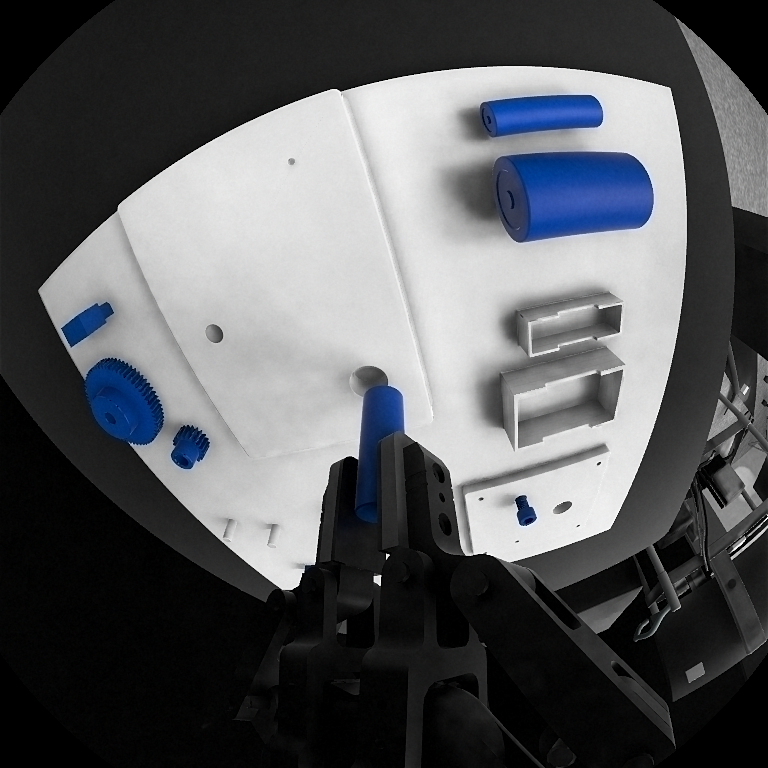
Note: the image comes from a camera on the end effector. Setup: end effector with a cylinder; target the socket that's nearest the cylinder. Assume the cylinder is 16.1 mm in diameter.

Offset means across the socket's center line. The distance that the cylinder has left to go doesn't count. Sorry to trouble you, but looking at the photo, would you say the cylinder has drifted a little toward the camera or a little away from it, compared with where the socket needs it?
toward

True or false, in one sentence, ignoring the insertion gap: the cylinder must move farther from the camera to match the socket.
True, it must move farther from the camera.

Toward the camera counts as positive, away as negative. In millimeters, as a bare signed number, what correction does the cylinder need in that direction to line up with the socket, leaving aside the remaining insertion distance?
-2.1

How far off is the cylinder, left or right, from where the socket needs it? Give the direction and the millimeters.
6.1 mm right

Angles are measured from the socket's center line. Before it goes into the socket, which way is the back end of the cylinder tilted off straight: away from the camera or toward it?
The back end is tilted 10° away from the camera.
